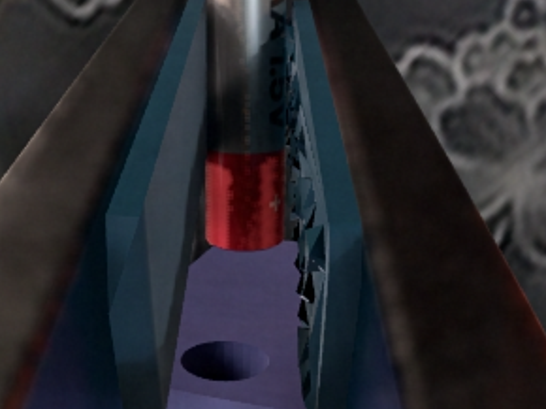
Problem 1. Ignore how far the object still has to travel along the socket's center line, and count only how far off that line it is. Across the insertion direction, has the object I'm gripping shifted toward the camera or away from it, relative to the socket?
It has shifted away from the camera.

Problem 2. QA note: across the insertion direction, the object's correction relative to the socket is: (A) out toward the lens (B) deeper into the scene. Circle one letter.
A

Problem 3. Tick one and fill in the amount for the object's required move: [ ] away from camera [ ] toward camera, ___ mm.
Toward camera, 9.0 mm

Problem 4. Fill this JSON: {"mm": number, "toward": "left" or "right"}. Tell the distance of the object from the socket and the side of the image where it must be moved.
{"mm": 2.4, "toward": "left"}

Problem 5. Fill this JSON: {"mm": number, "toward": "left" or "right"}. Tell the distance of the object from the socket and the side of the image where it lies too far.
{"mm": 2.4, "toward": "right"}

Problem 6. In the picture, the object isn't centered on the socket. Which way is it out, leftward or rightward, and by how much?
Rightward, 2.4 mm
